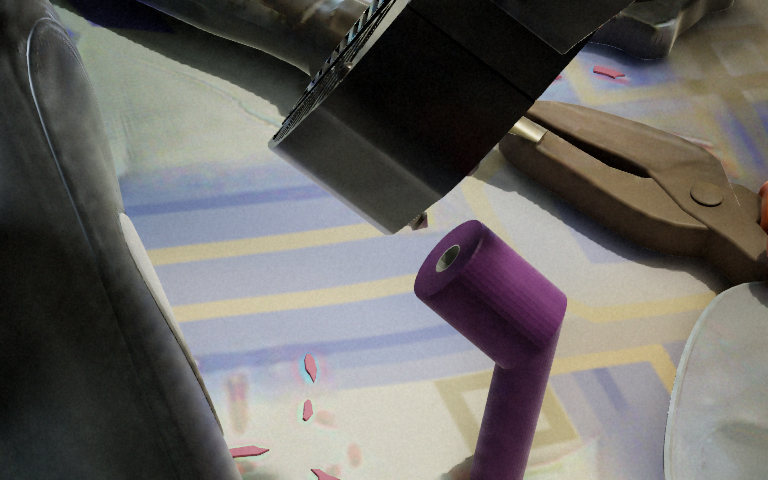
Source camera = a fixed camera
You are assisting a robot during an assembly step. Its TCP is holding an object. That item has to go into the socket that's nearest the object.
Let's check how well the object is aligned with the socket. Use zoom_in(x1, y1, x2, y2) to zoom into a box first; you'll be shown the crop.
zoom_in(400, 190, 500, 290)
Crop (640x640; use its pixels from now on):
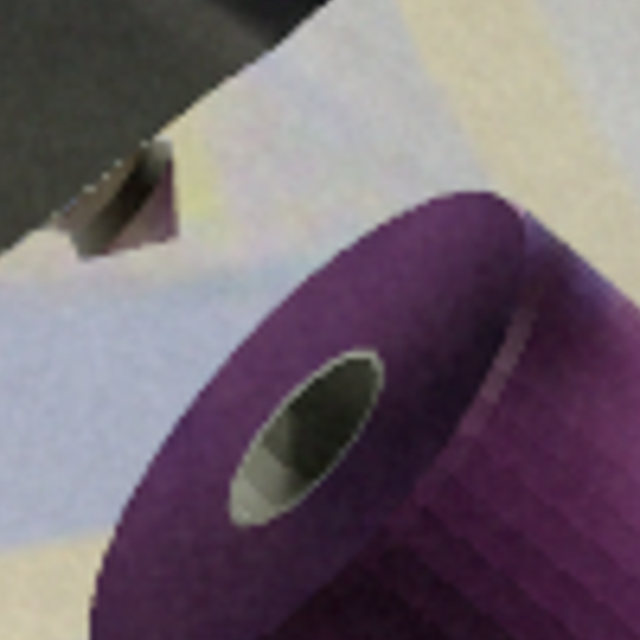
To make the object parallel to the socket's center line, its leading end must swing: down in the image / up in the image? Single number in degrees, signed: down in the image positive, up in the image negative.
+3
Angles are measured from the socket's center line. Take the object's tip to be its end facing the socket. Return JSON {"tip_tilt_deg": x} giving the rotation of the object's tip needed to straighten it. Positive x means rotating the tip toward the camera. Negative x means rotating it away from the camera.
{"tip_tilt_deg": -7}
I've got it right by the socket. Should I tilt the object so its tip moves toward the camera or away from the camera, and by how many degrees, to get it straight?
Tip away from the camera, 7°
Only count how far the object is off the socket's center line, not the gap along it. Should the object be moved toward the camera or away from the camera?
away from the camera
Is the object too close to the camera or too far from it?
Too close
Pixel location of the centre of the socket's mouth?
(305, 437)
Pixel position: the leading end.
(177, 239)
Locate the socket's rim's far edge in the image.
(277, 413)
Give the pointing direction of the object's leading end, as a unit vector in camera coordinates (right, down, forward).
[0.78, 0.59, 0.22]
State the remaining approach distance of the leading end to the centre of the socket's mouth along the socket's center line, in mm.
8.1 mm
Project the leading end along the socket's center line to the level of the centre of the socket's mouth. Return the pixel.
(369, 402)
